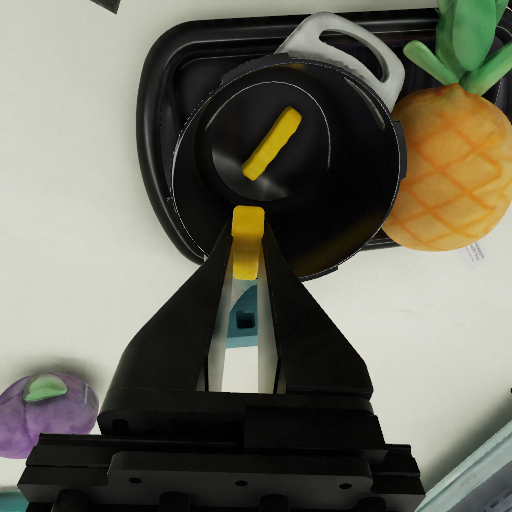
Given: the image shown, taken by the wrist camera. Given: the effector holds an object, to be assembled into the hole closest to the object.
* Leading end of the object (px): [245, 270]
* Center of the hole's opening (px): [245, 319]
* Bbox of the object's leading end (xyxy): [233, 259, 256, 281]
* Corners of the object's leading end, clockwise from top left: [235, 259], [256, 260], [254, 281], [233, 280]
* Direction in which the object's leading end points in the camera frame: [-0.05, 0.40, 0.92]
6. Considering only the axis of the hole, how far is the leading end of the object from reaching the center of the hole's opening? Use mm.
Can't tell exactly from this far: probably 91 to 119 mm. A closer look would help.
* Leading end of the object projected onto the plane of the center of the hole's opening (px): [241, 321]
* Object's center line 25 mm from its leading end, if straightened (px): [246, 247]
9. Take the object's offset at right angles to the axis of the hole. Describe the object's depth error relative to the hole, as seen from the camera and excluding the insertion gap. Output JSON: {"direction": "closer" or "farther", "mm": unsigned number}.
{"direction": "closer", "mm": 2}
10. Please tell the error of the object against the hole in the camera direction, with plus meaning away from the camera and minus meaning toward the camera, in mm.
-2 mm
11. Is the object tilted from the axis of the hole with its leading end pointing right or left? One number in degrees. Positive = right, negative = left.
0
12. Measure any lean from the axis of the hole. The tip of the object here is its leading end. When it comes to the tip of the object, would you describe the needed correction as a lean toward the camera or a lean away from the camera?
Toward
